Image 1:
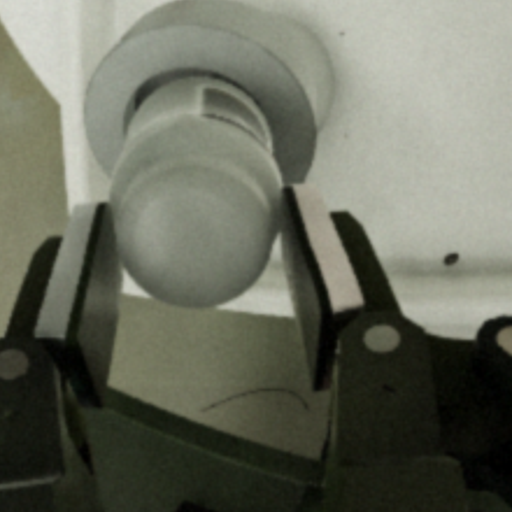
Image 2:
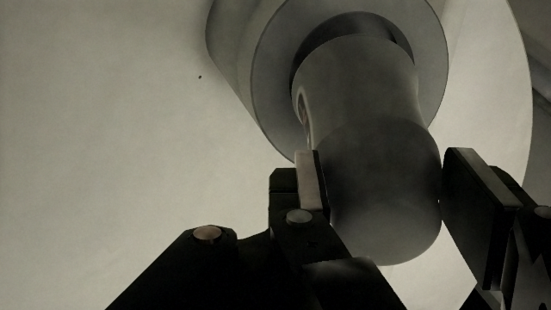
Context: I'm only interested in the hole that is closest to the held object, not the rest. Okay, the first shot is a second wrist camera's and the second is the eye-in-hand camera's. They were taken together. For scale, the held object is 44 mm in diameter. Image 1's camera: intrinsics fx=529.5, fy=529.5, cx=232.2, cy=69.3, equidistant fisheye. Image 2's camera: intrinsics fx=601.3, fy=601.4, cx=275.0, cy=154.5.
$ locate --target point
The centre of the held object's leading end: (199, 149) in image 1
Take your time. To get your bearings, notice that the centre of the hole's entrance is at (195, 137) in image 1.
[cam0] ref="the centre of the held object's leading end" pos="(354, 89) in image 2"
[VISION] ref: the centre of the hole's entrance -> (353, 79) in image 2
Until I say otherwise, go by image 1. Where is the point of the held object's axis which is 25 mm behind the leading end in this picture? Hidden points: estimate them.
(197, 173)

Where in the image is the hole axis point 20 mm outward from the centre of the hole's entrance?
(181, 173)

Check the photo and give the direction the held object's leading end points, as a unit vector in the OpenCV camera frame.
[-0.05, -0.10, 0.99]

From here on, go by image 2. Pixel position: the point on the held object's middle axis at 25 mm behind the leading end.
(364, 131)

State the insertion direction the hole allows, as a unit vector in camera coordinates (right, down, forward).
[-0.23, -0.33, 0.91]

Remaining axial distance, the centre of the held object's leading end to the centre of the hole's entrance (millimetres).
9.2 mm

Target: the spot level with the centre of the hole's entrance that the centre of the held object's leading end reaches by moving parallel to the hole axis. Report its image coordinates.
(345, 83)

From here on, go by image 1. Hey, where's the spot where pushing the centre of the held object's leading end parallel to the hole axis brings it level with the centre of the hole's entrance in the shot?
(204, 133)

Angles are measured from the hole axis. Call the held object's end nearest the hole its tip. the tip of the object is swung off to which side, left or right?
left

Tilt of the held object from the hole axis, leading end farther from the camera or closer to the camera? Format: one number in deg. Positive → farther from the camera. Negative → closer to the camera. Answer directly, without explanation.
21.3

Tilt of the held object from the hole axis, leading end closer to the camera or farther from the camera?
Farther

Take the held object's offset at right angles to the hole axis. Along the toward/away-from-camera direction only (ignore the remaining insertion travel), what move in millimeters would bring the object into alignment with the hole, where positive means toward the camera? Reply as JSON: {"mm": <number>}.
{"mm": -2.5}

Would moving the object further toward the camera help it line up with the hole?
No

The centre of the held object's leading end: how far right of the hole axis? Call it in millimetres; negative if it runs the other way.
2.4

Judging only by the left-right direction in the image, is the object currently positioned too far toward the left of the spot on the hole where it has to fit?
No

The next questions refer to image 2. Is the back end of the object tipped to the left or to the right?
left
